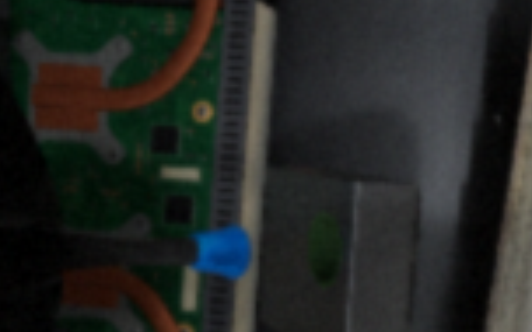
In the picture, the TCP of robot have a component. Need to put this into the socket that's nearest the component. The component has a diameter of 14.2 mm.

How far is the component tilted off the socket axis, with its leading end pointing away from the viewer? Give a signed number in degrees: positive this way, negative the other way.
5

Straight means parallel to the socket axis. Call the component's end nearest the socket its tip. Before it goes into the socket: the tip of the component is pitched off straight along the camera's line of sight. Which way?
Away from the lens

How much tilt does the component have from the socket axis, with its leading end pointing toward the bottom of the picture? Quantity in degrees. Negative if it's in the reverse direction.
1
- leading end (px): (240, 251)
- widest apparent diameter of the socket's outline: 66 px
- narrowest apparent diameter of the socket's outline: 29 px
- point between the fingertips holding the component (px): (44, 250)
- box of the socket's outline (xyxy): [309, 216, 339, 283]
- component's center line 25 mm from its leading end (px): (151, 251)
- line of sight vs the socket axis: 64 degrees
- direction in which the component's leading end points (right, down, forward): [0.82, 0.00, 0.57]
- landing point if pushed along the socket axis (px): (320, 250)
